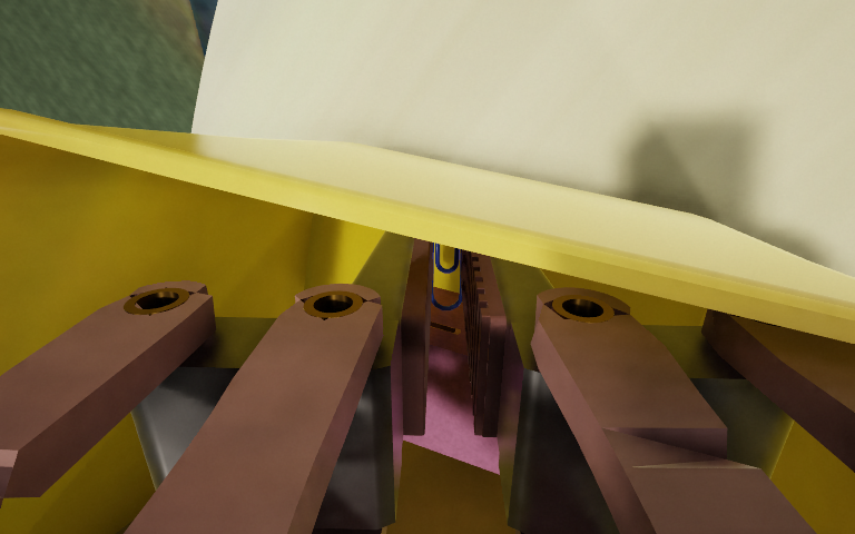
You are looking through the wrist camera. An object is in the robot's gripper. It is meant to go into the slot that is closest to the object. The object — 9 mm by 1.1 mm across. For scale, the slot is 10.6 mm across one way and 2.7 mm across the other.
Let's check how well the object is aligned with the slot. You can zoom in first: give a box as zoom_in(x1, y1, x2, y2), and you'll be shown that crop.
zoom_in(370, 200, 510, 340)
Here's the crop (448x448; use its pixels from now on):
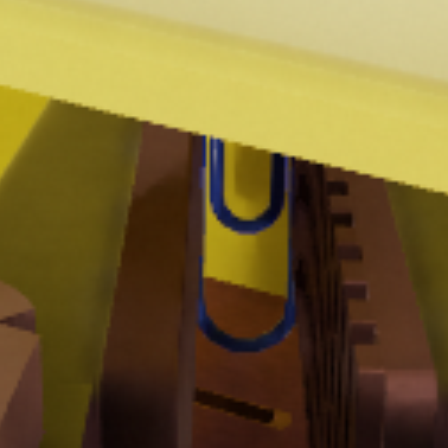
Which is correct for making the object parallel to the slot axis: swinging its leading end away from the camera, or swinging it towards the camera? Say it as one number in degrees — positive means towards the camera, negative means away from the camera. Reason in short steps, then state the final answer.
If it were straight, the object would be seen about 68° from end-on
It's seen about 79° from end-on
Its rear end leans 79 - 68 = 11° away from the camera, so its leading end points towards the camera
So: -11
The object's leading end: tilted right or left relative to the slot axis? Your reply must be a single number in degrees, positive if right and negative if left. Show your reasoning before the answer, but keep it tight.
Leading end at [244, 352]
10 mm back along its center line: [246, 227]
If it were straight, that would be at [268, 234]
The difference has a component of 23.0 px left
At about 12.89 px/mm, that's 23.0 / 12.89 = 1.8 mm
Its rear end leans asin(1.8 / 10) = 10° that way, so its leading end points right
So: 10
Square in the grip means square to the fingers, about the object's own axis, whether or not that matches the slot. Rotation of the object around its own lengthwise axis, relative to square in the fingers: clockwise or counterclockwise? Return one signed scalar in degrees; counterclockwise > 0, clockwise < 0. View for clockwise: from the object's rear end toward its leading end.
-4
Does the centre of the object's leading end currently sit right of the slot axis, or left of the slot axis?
right
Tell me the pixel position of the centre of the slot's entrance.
[212, 400]
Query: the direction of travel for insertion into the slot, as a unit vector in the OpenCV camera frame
[-0.17, 0.94, 0.29]
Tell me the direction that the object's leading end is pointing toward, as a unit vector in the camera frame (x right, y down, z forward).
[-0.01, 0.99, 0.10]
